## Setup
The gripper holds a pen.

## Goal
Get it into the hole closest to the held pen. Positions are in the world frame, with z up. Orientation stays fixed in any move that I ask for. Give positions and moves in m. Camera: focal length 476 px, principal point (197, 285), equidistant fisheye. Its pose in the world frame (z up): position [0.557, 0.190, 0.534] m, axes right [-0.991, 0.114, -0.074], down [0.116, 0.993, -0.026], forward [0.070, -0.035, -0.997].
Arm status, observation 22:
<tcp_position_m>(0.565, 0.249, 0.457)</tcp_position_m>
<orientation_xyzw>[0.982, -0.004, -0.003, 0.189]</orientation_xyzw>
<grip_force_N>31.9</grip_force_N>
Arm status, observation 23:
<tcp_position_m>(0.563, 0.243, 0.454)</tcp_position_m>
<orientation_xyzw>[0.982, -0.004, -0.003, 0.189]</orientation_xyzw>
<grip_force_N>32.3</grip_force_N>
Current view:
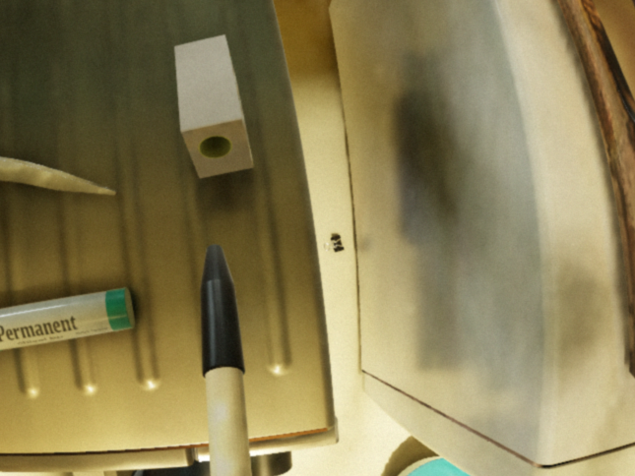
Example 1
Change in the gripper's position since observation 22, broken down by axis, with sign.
(-0.002, -0.006, -0.003)

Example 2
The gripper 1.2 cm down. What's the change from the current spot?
(0.000, 0.000, -0.012)
